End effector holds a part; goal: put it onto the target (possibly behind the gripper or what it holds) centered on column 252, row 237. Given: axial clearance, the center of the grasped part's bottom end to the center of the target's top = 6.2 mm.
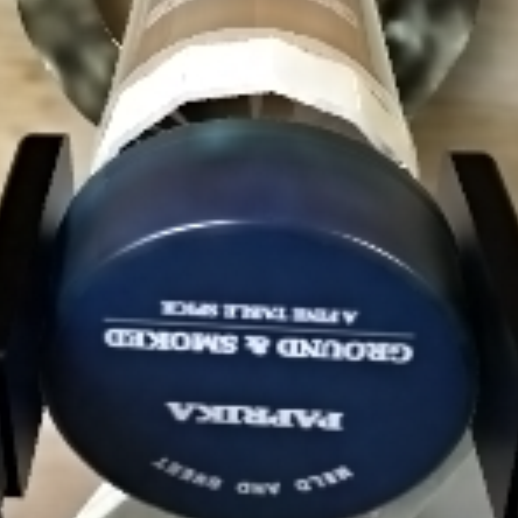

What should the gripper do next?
Swing the part's tail end 10.0 degrees toward the camera, pivoting on its leading end. Move the part 0.0018 m toward the camera. Then push it straight on.

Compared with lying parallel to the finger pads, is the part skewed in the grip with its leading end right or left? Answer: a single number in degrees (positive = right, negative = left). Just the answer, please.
0.9

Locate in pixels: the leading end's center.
(254, 279)

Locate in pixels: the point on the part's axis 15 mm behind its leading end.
(255, 382)

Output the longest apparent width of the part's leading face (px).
409 px

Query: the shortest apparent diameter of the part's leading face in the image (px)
303 px

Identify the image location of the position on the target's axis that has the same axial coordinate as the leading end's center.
(253, 267)

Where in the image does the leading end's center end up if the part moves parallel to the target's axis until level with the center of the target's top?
(253, 249)

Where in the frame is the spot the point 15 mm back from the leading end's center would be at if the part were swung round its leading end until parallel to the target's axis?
(254, 364)
